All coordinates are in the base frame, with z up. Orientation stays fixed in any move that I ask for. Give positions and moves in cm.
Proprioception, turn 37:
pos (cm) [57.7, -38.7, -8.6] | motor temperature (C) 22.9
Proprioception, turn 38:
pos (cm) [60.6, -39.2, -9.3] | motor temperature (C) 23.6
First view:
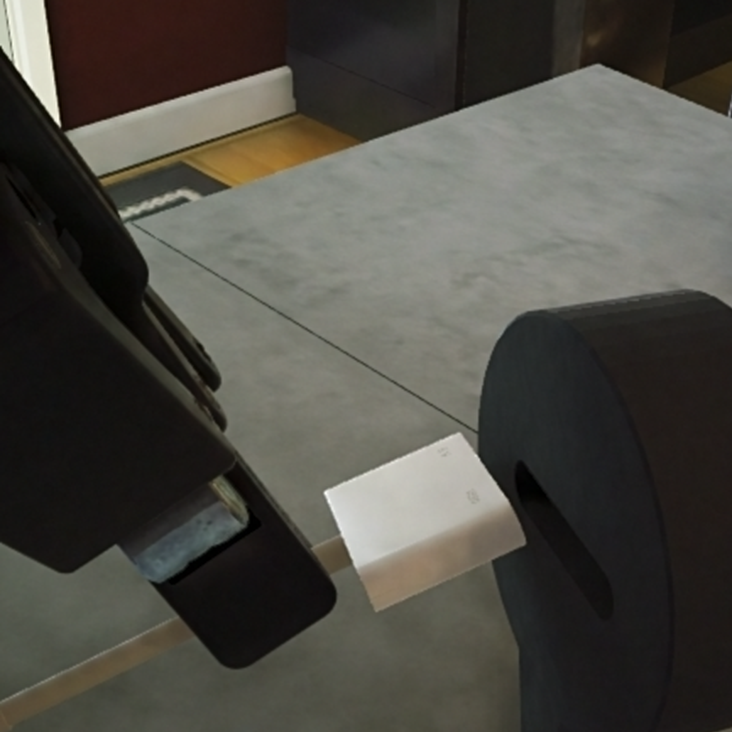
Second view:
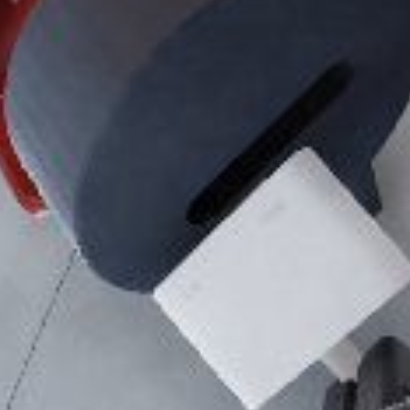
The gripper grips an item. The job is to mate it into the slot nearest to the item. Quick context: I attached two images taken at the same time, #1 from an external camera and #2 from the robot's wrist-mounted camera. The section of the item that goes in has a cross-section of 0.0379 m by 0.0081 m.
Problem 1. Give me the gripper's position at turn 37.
[57.7, -38.7, -8.6]
